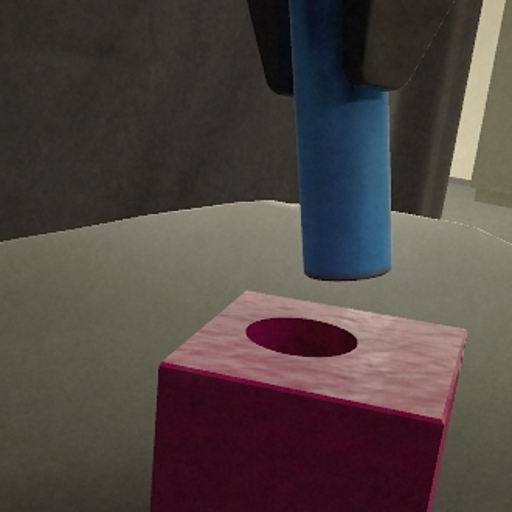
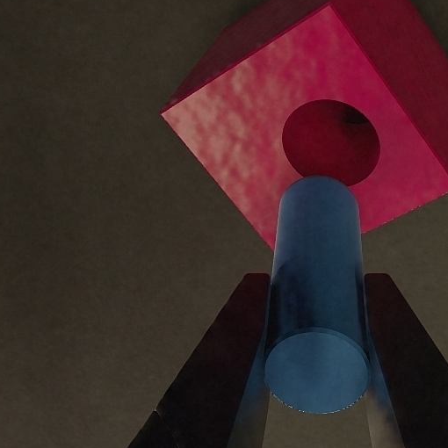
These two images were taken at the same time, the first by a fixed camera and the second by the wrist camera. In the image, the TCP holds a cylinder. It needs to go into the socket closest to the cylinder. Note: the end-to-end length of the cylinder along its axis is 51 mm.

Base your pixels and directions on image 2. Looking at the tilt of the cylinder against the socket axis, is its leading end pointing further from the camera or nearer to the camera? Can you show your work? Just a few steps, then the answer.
Leading end at [318, 210]
50 mm back along its center line: [314, 370]
If it were straight, that would be at [260, 386]
The difference has a component of 29.4 px nearer to the camera
At about 4.73 px/mm, that's 29.4 / 4.73 = 6.2 mm
Its back end leans asin(6.2 / 50) = 7° that way, so its leading end points further from the camera
Answer: further
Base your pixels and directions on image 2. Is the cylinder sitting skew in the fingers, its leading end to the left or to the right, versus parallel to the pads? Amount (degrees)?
right, 1°
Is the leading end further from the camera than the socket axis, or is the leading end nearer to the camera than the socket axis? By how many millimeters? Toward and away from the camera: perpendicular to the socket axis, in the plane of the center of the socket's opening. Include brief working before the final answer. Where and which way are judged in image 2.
Image 2: leading end at [318, 210], socket at [330, 144]
Image 1: leading end at [348, 272], socket at [301, 336]
Let g be the gap along the axis, d the offset away from image 2's camera, and s the offset to the right in image 2
s ≈ 2.1 mm
In image 2 it looks 13.3 mm out along the axis: 0.5 g + 0.87 d - 0.01 s = 13.3
In image 1 it looks 12.5 mm out along the axis: 0.94 g + 0.15 d + 0.29 s = 12.5
Solving: g = 11.2 mm, d = 8.9 mm
Answer: further, 8.9 mm
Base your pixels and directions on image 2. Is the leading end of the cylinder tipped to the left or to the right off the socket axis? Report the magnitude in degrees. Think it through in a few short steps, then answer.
Leading end at [318, 210]
50 mm back along its center line: [314, 370]
If it were straight, that would be at [260, 386]
The difference has a component of 45.6 px to the right
At about 6.65 px/mm, that's 45.6 / 6.65 = 6.9 mm
Its back end leans asin(6.9 / 50) = 8° that way, so its leading end points to the left
Answer: left, 8°
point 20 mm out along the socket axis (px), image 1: [314, 227]
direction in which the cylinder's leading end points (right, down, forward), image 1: [0.09, 0.95, 0.29]
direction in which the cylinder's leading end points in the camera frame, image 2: [0.03, -0.45, 0.89]
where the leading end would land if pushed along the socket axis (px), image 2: [328, 182]
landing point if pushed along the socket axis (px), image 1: [340, 330]
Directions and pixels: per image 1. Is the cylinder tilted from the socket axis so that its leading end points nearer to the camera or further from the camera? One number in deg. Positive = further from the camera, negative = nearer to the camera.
-4
